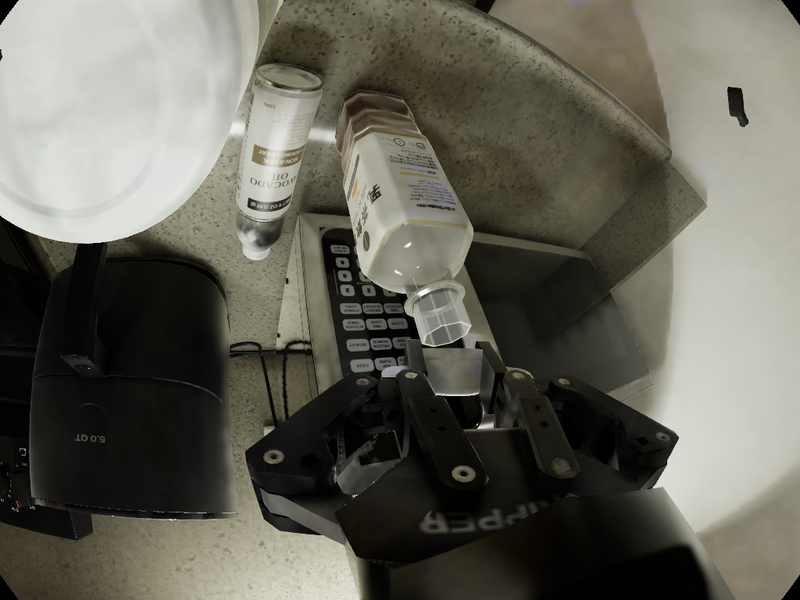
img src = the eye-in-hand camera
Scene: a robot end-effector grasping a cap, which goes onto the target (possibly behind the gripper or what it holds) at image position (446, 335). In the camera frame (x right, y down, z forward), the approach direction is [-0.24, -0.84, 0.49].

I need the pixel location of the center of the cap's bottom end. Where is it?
(450, 349)
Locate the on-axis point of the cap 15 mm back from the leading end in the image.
(449, 379)
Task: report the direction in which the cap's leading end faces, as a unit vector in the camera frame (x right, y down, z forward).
[0.04, -0.98, 0.18]
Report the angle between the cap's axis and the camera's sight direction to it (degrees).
87.7
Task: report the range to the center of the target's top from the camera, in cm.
16.7 cm
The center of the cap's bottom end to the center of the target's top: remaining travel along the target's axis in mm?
7.6 mm
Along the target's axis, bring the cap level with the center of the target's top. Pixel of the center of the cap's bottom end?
(446, 335)
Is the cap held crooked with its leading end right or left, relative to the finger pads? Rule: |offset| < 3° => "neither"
neither
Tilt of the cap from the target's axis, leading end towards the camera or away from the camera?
towards
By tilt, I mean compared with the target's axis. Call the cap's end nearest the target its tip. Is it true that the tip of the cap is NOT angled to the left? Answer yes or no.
yes
